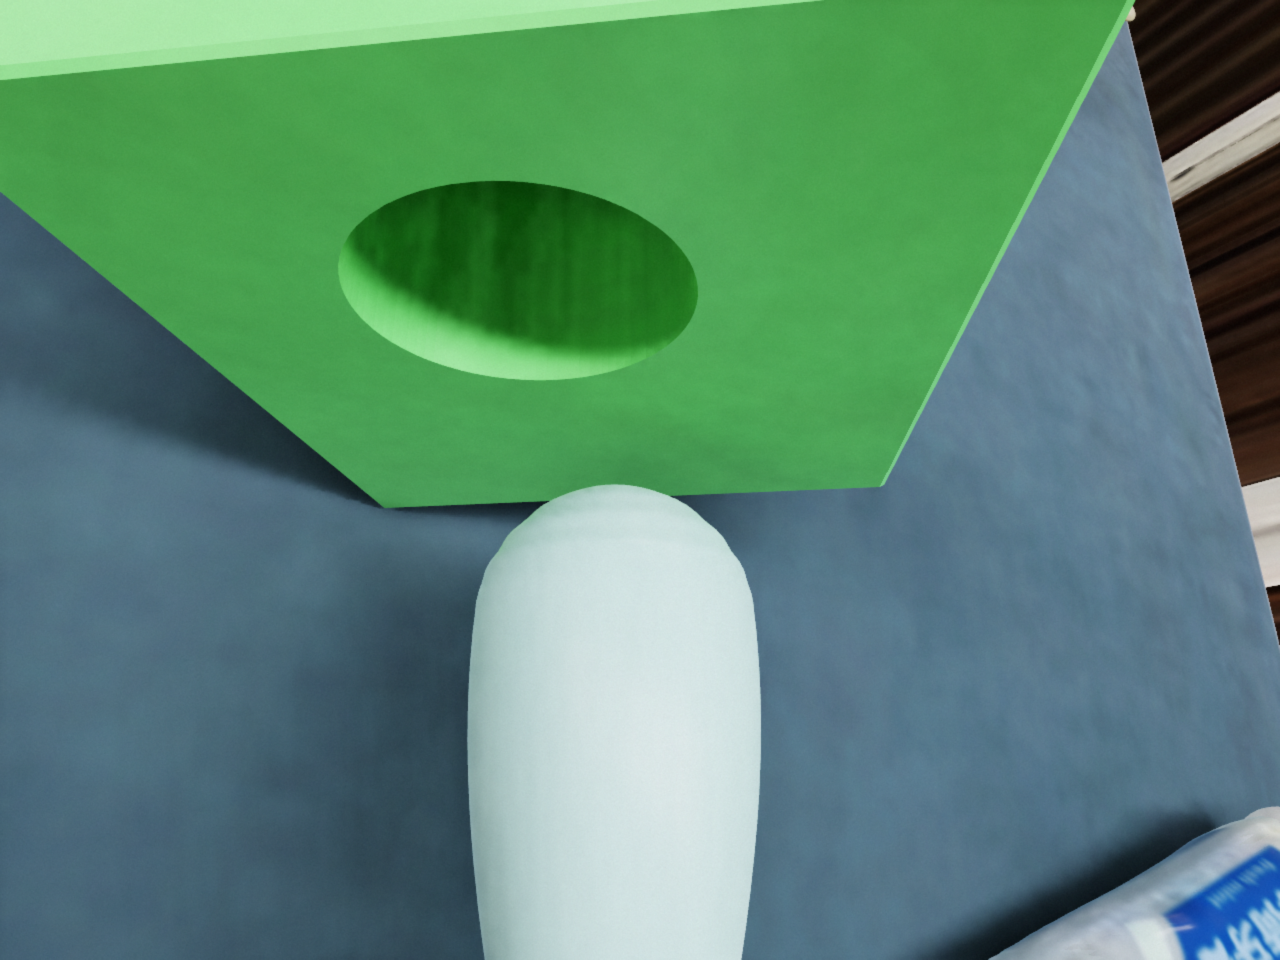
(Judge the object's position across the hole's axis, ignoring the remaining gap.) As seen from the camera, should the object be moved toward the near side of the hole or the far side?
near

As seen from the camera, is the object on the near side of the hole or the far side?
far

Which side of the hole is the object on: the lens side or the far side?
the far side

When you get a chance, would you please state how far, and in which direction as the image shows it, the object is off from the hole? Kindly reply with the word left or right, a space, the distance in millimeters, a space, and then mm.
right 10.4 mm

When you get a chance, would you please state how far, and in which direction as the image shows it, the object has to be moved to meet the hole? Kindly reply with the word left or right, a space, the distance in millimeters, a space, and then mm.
left 10.4 mm

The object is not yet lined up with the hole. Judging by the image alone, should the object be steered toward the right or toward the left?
Toward the left
